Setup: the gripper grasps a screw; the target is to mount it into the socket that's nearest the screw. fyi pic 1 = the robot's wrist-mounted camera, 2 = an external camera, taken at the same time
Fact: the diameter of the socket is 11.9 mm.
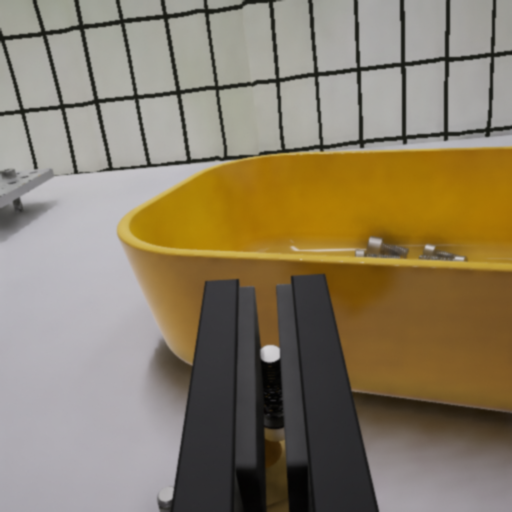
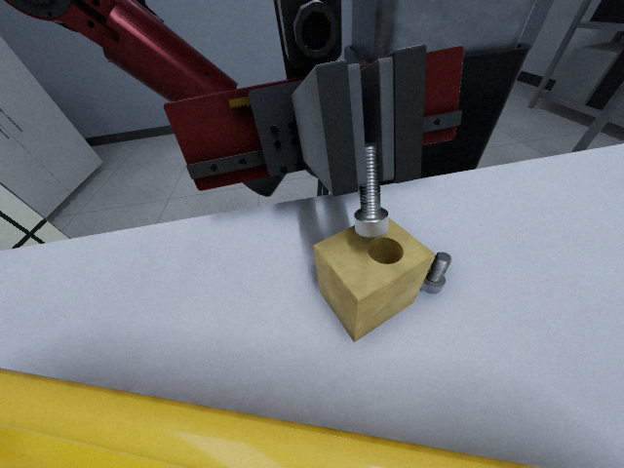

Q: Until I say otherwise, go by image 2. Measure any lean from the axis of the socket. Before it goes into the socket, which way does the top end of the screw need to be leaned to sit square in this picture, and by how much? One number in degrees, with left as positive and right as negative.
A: -8°
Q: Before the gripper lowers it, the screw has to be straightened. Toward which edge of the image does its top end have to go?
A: Right
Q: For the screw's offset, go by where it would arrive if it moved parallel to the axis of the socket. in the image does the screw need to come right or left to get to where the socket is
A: right
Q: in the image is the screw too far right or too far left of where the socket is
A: too far left
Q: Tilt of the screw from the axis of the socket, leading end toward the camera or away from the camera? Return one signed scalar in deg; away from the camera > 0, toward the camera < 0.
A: -12
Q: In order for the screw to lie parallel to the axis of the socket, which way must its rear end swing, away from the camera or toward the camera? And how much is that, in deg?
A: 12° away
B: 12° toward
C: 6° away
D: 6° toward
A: B
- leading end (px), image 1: (275, 424)
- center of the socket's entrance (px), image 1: (258, 450)
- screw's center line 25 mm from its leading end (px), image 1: (270, 356)
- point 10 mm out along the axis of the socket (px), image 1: (254, 420)
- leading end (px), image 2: (371, 229)
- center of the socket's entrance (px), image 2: (385, 250)
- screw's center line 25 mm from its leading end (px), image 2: (368, 148)
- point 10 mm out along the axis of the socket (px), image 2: (389, 229)
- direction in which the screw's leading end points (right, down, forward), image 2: [0.16, 0.84, 0.52]
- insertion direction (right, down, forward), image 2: [0.10, 0.69, 0.72]
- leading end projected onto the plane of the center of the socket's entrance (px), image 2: (369, 249)
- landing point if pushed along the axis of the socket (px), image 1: (278, 454)
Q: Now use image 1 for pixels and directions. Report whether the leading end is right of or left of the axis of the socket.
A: right
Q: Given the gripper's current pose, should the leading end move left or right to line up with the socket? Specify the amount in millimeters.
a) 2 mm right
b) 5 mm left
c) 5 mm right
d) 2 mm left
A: b
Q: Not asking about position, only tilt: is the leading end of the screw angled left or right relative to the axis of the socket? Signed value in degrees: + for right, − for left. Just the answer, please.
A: 0
